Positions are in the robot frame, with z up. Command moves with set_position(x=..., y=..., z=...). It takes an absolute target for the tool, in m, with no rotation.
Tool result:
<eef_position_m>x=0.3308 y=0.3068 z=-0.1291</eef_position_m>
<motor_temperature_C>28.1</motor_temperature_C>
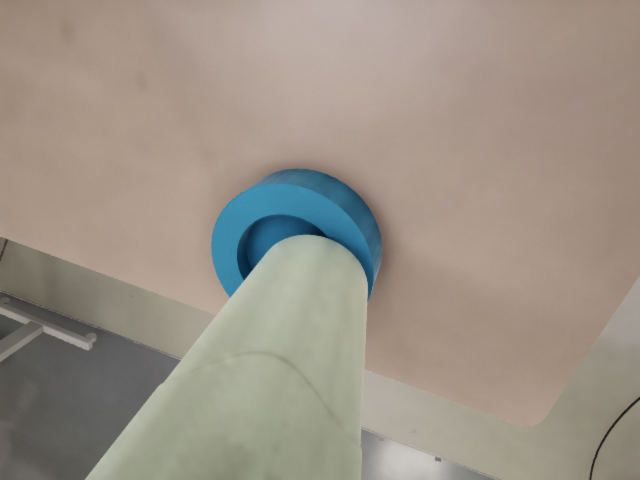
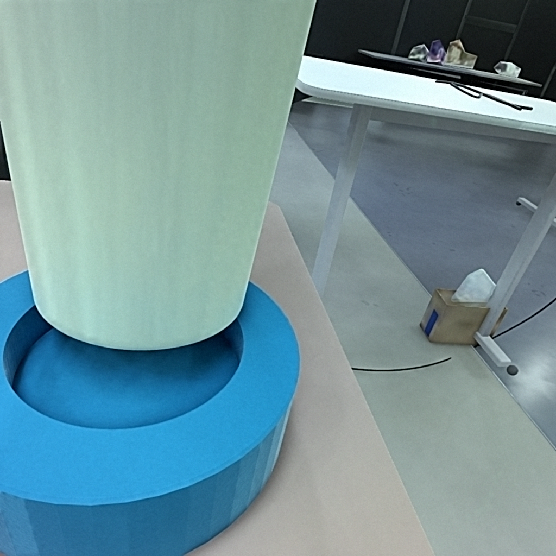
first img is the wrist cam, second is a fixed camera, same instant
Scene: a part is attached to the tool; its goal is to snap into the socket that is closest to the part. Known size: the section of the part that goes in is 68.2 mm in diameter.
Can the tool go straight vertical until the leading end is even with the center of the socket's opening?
set_position(x=0.3308, y=0.3068, z=-0.1321)
